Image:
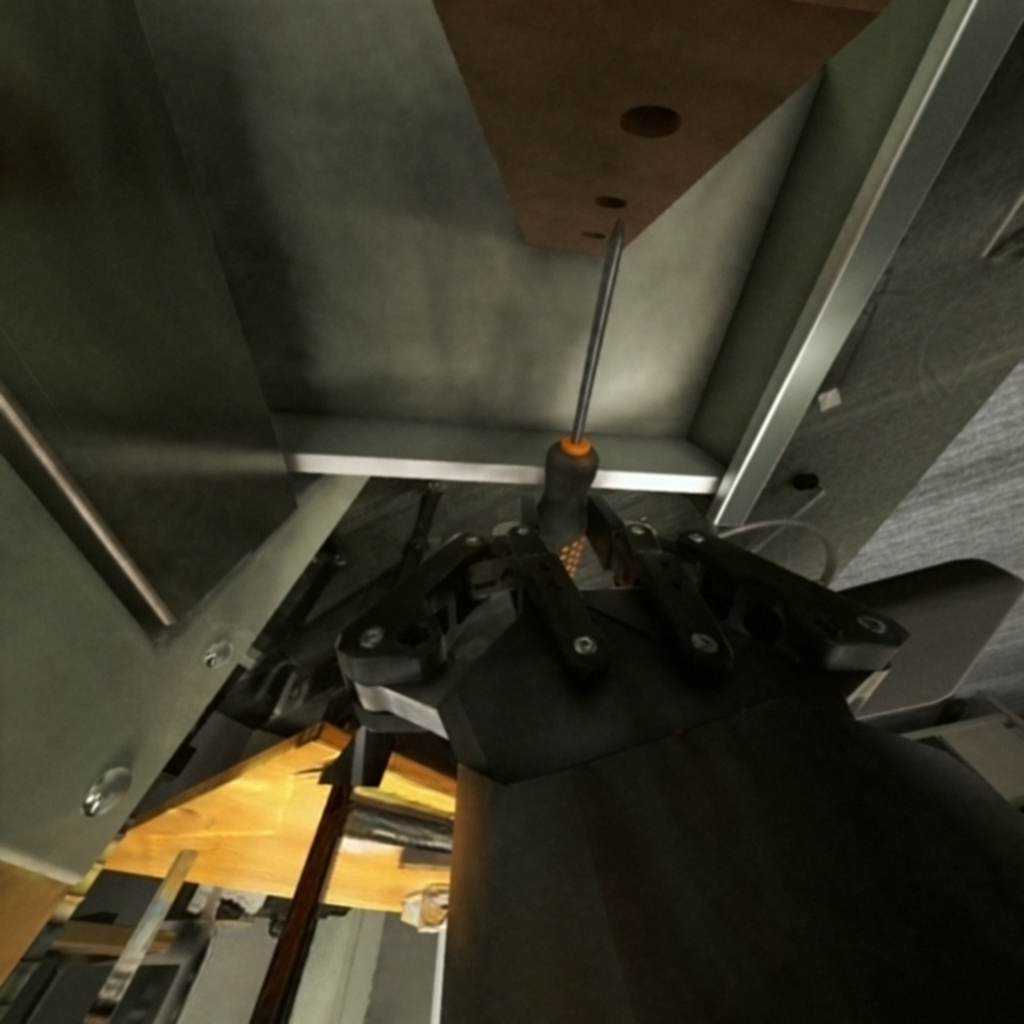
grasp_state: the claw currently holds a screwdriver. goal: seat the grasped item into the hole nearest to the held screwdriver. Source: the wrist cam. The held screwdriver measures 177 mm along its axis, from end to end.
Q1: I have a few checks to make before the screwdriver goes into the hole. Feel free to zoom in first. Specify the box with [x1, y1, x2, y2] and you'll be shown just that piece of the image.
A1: [530, 150, 720, 340]
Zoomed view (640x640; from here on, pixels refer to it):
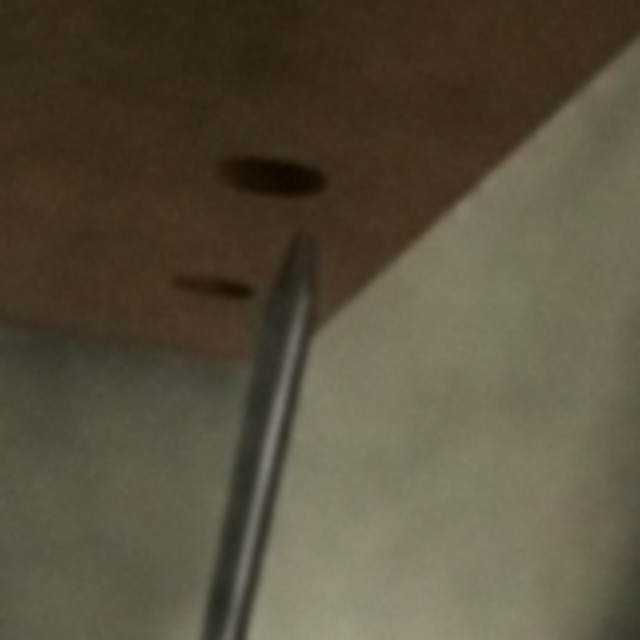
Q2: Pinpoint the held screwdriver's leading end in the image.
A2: (305, 231)
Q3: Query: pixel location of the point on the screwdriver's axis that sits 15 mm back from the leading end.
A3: (260, 454)
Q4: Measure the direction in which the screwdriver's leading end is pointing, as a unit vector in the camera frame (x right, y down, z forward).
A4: [0.05, -0.73, -0.68]
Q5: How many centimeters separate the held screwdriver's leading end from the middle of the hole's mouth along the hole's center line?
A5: 0.23 cm
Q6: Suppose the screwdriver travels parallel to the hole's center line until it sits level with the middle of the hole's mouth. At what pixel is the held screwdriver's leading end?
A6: (314, 193)
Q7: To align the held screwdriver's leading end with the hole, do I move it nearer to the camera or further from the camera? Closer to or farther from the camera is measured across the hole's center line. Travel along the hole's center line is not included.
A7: Nearer
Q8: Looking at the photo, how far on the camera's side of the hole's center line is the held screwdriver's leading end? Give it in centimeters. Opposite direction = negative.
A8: -0.27
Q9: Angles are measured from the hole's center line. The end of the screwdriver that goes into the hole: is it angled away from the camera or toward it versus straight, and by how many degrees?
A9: Toward the camera, 11°
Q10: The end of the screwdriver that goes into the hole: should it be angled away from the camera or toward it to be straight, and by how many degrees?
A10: Away from the camera, 11°
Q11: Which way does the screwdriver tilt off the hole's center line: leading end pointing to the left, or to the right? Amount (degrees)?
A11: 3 degrees left
